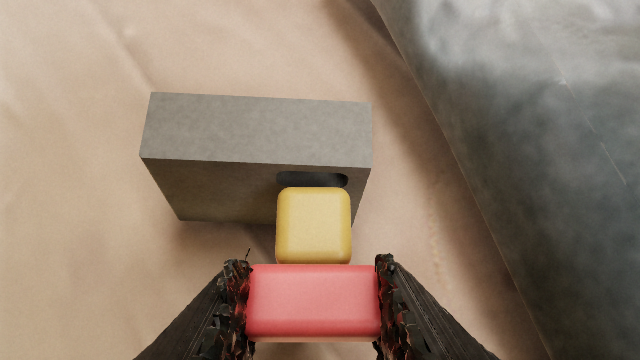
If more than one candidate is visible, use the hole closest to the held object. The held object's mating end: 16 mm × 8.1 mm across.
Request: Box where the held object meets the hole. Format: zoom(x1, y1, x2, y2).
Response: zoom(210, 80, 490, 360)
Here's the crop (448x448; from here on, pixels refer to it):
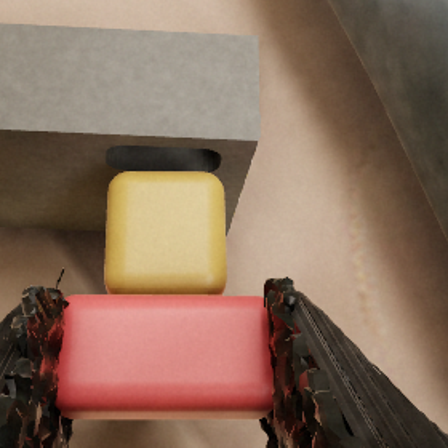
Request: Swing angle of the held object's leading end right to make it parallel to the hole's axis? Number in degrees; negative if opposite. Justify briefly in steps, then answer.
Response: Leading end at (165, 177)
30 mm back along its center line: (165, 395)
If it were straight, that would be at (158, 398)
The difference has a component of 6.9 px right
At about 8.11 px/mm, that's 6.9 / 8.11 = 0.9 mm
Its tail end leans asin(0.9 / 30) = 2° that way, so its leading end points left
Answer: +2
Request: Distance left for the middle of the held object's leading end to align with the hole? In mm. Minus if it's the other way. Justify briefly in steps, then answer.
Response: Leading end at (165, 177), hole at (163, 159)
Gap along the axis ≈ 3.4 mm
Pushed straight in, it lands at (166, 154)
Its miss has a component of 3.5 px right
Scale that way ≈ 7.0 px/mm
Offset = 3.5 / 7.0 = 0.5 mm
Answer: +0.5
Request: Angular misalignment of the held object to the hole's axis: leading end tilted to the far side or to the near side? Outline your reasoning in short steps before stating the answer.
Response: If it were straight, the held object would be seen about 67° from end-on
It's seen about 63° from end-on
Its tail end leans 67 - 63 = 4° to the near side, so its leading end points to the far side
Answer: Far side
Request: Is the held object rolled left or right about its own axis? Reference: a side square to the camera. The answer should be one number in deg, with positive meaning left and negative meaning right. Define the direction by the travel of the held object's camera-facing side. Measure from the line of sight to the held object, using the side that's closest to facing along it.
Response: 0
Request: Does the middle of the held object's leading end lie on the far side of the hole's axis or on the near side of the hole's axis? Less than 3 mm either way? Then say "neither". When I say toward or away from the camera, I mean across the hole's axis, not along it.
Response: neither
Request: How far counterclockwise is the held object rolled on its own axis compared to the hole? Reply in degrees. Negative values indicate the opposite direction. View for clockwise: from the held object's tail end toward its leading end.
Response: +2
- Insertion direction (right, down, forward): [0.02, -0.91, 0.41]
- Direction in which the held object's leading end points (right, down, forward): [-0.01, -0.88, 0.47]
